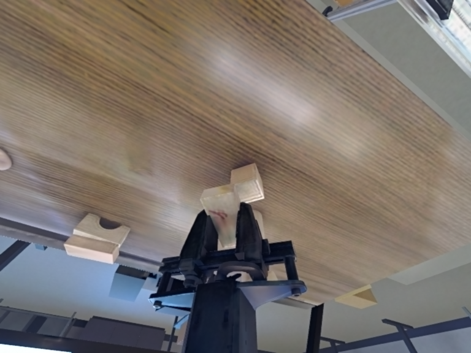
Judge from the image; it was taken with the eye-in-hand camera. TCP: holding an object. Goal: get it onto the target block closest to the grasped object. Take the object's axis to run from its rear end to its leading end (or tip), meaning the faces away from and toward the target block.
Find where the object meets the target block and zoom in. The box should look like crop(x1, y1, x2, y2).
crop(170, 150, 280, 260)
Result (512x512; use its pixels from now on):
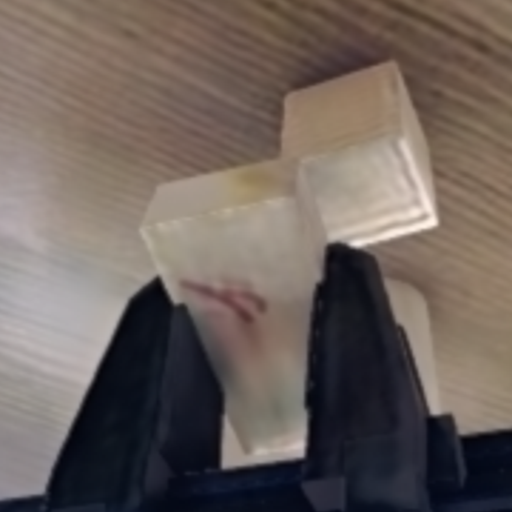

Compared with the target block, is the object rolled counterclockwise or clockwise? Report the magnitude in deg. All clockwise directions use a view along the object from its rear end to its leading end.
clockwise, 5 deg

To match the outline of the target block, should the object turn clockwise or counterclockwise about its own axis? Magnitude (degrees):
counterclockwise, 5 deg

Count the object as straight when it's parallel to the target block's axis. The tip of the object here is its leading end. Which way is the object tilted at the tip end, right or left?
Right

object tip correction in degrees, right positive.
-2

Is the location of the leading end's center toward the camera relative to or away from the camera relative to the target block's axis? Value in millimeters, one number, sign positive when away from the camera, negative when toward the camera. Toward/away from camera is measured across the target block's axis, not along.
5.7

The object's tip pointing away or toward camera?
away

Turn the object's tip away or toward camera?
toward

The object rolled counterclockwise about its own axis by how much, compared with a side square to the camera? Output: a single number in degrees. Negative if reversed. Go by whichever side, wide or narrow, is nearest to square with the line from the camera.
25

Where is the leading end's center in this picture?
(274, 288)

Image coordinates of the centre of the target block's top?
(360, 198)

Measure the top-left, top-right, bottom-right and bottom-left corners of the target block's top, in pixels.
(276, 169), (402, 132), (441, 226), (323, 257)

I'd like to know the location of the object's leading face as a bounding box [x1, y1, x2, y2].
[157, 152, 377, 401]

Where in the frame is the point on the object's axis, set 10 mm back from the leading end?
(268, 322)

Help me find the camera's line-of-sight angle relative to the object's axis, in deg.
40 deg

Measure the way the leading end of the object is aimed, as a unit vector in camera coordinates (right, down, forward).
[0.07, -0.47, 0.88]

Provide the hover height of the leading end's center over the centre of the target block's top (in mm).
21.9 mm

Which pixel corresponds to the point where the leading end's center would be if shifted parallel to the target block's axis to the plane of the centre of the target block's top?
(280, 215)
